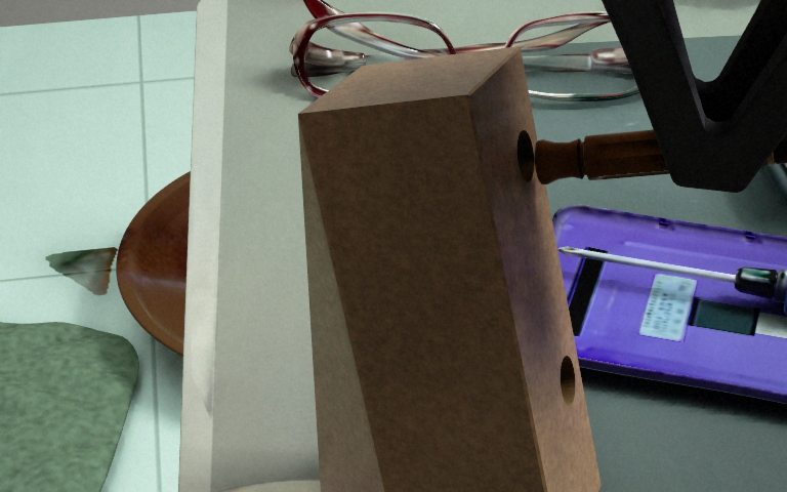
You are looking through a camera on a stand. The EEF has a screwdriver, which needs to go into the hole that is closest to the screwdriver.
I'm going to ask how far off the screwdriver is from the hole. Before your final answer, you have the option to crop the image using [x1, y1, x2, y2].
[500, 90, 690, 280]
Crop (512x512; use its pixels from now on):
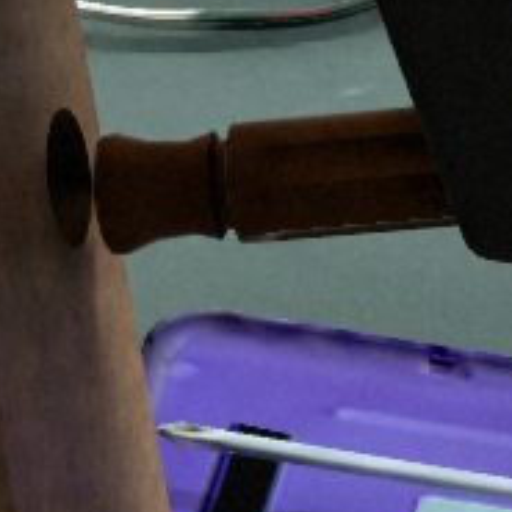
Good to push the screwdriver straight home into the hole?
Not yet. Tilt the screwdriver's back end 7 degrees toward the viewer, pivoting on its leading end. Move the screwdriver 1.6 mm toward the top of the picture. Then push it straight in.
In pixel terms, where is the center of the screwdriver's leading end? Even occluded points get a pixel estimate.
(104, 195)
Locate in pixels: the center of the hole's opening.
(69, 178)
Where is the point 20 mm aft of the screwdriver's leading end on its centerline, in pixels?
(359, 172)
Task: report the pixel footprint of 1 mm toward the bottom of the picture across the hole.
12.8
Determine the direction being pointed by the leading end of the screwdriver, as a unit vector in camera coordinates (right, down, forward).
[-0.96, 0.07, 0.27]
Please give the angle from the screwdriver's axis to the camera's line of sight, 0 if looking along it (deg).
80 degrees
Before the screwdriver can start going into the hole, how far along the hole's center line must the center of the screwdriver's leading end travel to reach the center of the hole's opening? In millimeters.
2.7 mm
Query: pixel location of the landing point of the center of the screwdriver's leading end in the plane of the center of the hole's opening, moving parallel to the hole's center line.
(70, 198)
